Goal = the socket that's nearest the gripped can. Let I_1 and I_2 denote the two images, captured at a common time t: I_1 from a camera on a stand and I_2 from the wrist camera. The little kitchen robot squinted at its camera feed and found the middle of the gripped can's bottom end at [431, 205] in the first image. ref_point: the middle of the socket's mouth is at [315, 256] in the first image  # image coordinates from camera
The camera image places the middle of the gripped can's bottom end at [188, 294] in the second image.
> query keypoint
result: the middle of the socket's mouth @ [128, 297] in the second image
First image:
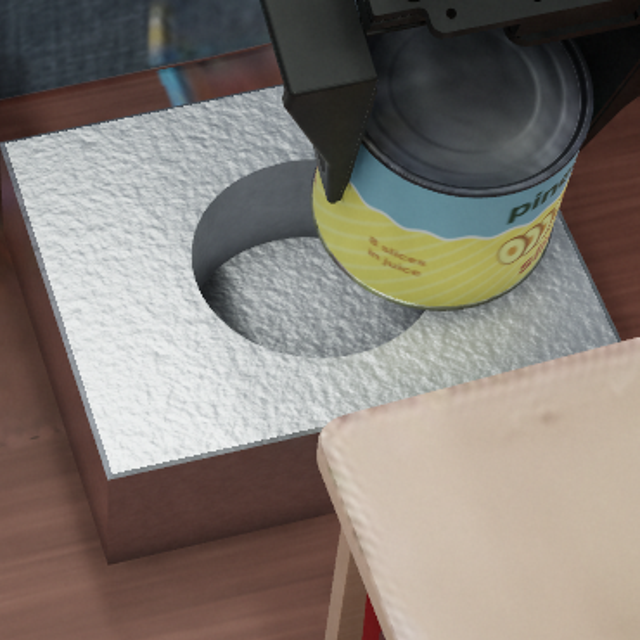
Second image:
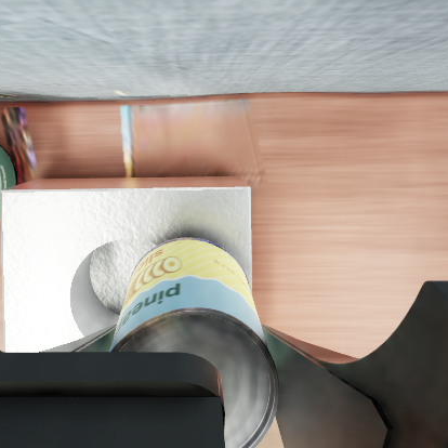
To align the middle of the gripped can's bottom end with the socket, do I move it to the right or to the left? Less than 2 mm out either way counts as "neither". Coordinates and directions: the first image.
left
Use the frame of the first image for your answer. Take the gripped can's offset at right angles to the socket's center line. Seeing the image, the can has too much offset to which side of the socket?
The right
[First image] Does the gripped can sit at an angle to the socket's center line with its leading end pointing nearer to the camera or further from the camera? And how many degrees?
6° further
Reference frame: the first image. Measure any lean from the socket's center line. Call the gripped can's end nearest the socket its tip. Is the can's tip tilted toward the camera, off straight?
No.
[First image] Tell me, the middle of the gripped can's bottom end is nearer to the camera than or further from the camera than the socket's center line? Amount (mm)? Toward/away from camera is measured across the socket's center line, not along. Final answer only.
17.6 mm further
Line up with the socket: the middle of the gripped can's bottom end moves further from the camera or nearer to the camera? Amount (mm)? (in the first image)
17.6 mm nearer
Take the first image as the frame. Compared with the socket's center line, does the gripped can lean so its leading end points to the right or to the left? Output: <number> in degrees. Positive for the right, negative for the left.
-3
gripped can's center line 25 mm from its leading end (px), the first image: [445, 153]
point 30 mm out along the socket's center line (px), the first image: [323, 183]
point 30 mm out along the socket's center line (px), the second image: [114, 333]
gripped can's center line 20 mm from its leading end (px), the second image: [188, 322]
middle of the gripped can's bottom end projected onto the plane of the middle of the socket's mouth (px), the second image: [188, 289]
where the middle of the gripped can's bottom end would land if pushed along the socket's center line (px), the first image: [429, 217]
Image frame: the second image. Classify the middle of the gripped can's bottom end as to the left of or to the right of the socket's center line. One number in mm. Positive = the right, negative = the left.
31.4
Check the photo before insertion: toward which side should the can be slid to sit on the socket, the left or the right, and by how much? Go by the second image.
The left, 31.4 mm
